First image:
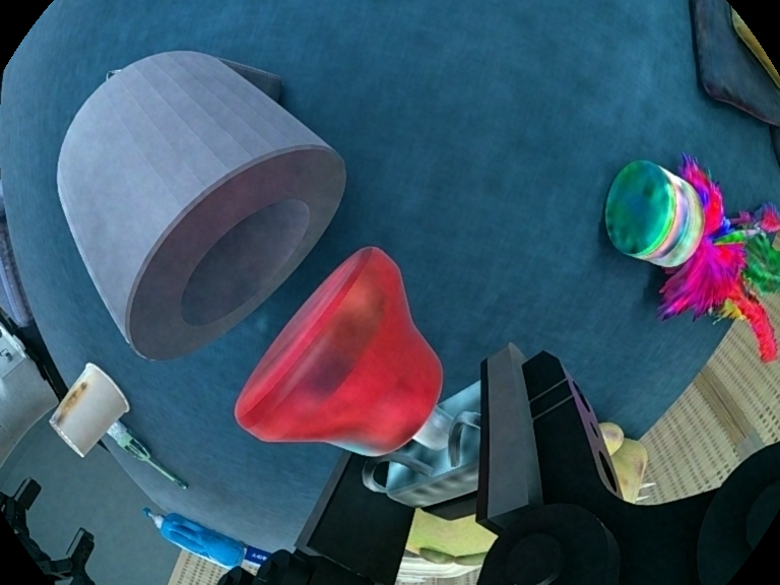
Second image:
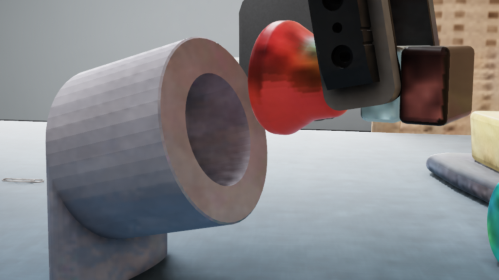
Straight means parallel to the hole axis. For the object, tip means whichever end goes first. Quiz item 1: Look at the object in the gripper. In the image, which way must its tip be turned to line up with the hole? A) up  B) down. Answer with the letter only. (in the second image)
B

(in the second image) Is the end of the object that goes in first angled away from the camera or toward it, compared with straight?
away

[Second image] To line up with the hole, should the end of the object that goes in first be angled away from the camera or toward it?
toward

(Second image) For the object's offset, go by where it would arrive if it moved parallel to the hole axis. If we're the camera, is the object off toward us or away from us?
away from us

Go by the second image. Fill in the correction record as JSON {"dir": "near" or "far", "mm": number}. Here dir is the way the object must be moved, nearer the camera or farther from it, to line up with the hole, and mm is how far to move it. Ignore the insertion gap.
{"dir": "near", "mm": 10.7}

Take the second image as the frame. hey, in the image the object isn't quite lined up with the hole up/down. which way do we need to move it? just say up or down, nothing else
down

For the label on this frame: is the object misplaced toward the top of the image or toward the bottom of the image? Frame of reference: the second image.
Top
